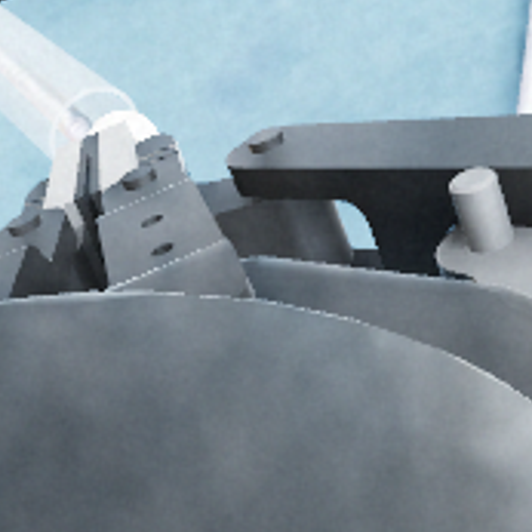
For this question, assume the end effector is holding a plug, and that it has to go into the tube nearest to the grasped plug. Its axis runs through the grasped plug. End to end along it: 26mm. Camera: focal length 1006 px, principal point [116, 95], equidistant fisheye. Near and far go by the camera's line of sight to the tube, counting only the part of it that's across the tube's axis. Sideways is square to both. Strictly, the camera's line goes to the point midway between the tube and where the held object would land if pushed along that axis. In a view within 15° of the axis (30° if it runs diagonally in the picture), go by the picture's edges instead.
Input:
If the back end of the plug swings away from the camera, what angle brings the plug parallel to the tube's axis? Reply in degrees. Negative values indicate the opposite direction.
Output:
23

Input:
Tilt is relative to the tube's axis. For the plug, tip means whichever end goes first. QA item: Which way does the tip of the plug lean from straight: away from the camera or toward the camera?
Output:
The tip leans 23° away from the camera.

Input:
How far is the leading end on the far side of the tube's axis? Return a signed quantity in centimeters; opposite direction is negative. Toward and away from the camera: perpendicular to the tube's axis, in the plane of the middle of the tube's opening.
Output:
0.3

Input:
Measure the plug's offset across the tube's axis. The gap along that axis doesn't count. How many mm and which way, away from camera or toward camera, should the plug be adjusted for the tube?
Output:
3 mm toward the camera.
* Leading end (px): [123, 144]
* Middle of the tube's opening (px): [96, 134]
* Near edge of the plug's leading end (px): [97, 119]
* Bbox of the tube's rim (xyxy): [56, 92, 133, 174]
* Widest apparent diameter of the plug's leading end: 73 px
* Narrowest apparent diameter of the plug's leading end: 69 px
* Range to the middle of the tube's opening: 21.4 cm
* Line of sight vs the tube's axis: 34°
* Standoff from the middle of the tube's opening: 0.6 cm
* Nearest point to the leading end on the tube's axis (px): [108, 144]
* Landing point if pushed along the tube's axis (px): [110, 134]
